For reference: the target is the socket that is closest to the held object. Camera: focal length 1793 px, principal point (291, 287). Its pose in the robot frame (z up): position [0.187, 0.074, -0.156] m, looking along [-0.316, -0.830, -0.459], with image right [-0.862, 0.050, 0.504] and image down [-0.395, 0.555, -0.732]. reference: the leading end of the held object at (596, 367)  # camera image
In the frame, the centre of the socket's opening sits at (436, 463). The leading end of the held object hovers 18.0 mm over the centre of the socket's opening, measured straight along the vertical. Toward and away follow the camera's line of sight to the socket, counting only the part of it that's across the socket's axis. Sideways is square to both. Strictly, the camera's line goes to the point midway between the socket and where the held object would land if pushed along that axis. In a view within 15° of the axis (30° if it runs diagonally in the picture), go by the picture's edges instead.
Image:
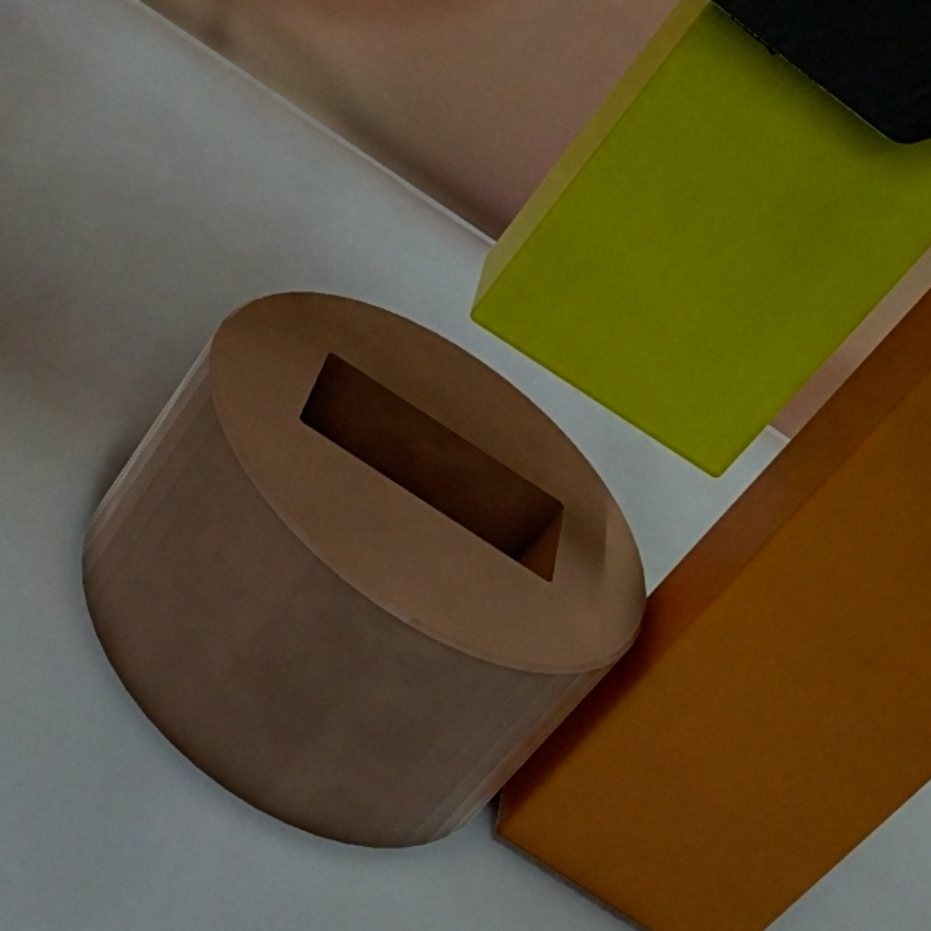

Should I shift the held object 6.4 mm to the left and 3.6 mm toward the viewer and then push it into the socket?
Yes. It's already straight, so go ahead.
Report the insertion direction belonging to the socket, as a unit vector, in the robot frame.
[0.00, 0.00, -1.00]
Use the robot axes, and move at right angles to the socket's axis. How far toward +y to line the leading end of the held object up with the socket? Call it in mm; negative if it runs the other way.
-0.1
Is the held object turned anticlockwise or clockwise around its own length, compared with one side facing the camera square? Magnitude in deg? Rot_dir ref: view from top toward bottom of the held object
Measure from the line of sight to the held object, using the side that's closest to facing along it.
14.4° anticlockwise
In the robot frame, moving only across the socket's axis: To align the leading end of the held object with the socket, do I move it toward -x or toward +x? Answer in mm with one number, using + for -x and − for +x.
-7.4
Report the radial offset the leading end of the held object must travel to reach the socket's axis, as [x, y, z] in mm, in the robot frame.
[7.4, -0.1, 0.0]
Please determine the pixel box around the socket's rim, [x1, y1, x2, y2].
[298, 350, 564, 584]
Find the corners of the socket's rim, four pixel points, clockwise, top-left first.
(329, 350), (564, 504), (551, 584), (298, 419)
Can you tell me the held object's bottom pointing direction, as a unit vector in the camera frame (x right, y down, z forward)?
[-0.50, 0.73, 0.47]
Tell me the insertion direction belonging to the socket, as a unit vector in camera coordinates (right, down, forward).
[-0.50, 0.73, 0.46]
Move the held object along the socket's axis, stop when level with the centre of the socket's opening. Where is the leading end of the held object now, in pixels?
(496, 489)
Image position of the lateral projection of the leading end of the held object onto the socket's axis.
(536, 337)
